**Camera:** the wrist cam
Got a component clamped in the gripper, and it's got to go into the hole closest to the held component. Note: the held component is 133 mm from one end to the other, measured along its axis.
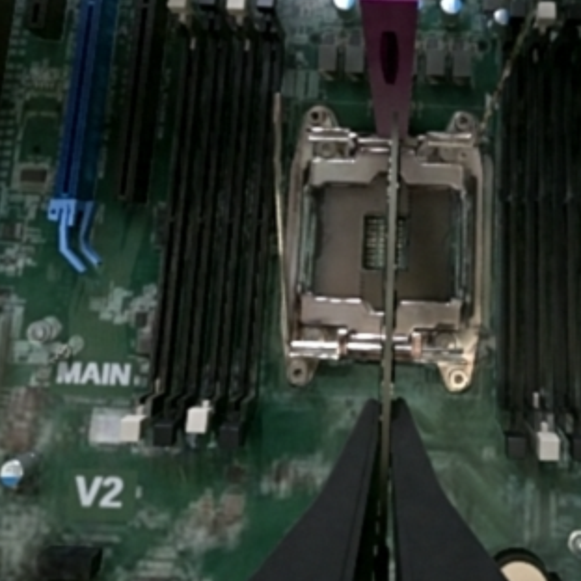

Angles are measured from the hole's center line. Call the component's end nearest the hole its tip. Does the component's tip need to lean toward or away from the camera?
It needs to lean toward the camera.
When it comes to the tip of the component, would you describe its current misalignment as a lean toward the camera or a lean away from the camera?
Away
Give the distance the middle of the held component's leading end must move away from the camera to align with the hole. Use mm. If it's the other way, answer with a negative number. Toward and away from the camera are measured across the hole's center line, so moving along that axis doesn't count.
-9
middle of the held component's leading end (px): (395, 139)
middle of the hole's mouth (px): (389, 61)
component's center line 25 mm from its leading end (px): (392, 238)
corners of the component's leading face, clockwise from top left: (392, 111), (398, 111), (397, 161), (392, 161)
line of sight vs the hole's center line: 68 degrees
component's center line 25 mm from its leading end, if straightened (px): (391, 240)
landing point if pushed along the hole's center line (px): (397, 75)
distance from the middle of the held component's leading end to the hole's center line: 10 mm
